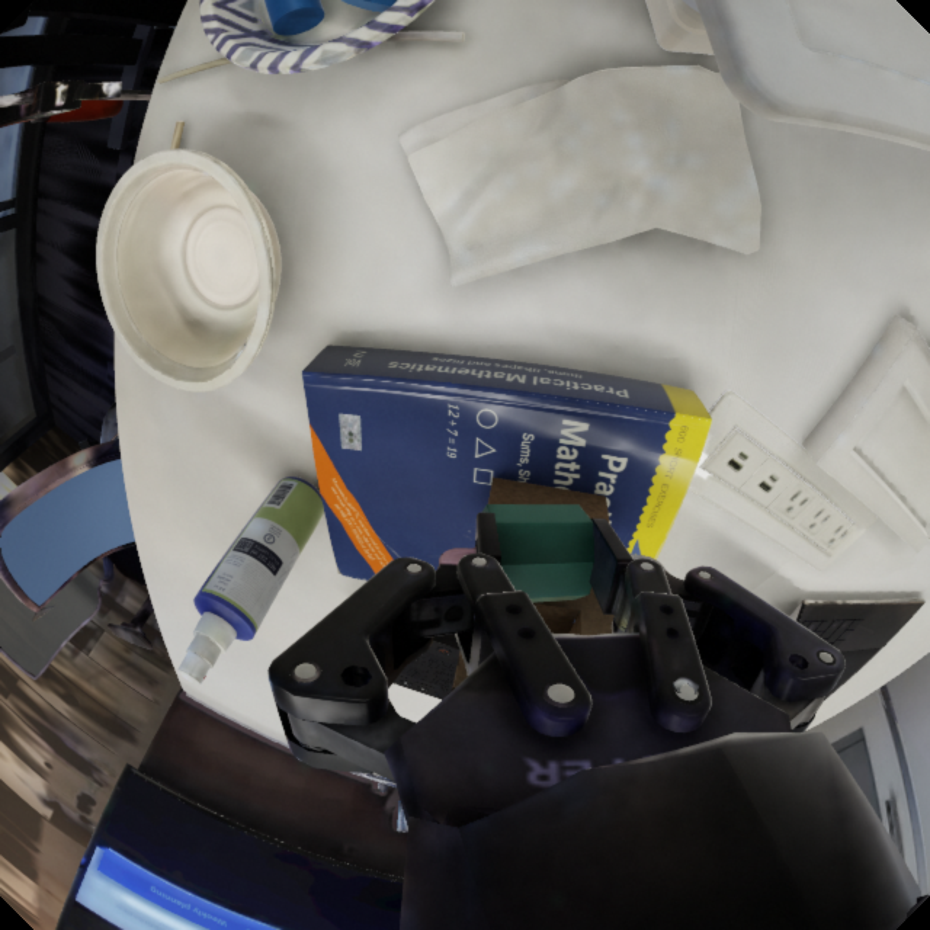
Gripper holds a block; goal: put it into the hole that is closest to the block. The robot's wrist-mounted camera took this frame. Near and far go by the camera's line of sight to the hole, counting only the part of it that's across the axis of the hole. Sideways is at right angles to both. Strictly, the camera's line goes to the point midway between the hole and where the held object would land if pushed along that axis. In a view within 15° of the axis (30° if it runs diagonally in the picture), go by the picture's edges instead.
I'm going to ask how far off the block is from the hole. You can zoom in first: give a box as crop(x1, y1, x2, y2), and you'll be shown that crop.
crop(390, 480, 680, 770)
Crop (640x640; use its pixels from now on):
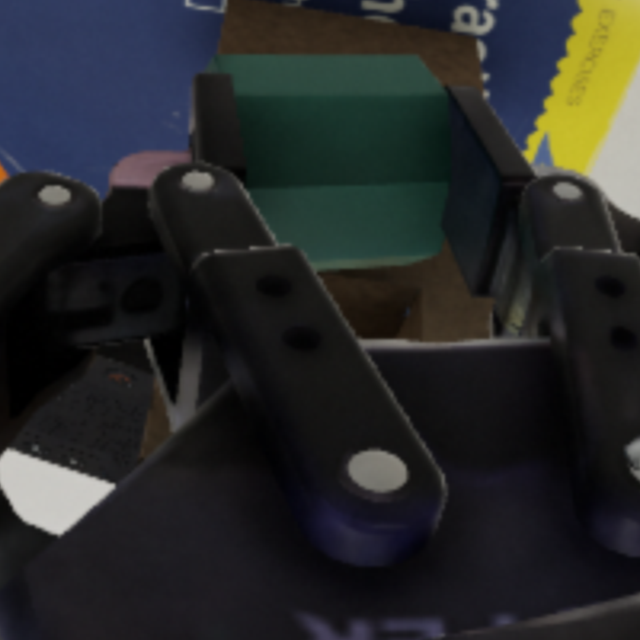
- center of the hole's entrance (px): (317, 355)
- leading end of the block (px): (300, 246)
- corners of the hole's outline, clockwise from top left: (222, 257), (420, 287), (421, 458), (194, 428)
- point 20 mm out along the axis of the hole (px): (340, 298)
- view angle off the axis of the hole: 33°
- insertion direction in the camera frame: [-0.09, 0.80, 0.60]
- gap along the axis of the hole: 11.6 mm
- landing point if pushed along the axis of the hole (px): (289, 279)
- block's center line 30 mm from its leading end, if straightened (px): (333, 142)

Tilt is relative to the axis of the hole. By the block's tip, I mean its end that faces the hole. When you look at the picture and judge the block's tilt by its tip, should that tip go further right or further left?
The tip should go further left.

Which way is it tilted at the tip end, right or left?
right

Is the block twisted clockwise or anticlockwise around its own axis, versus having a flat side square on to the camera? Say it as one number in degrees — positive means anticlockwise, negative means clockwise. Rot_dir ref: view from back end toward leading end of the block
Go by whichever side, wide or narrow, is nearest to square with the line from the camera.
21

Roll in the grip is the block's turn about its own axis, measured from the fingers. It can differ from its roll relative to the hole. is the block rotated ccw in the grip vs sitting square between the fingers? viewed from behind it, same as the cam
yes

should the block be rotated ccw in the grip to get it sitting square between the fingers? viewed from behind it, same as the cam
no

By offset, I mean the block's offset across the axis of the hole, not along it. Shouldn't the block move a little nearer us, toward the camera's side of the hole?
Yes

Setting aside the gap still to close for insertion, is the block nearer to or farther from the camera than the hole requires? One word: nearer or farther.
farther

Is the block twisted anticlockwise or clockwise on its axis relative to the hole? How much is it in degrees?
anticlockwise, 15°

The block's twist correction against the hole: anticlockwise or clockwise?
The twist correction is clockwise.

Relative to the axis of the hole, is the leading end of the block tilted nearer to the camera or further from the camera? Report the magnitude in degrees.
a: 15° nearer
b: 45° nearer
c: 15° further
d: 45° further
a
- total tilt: 16°
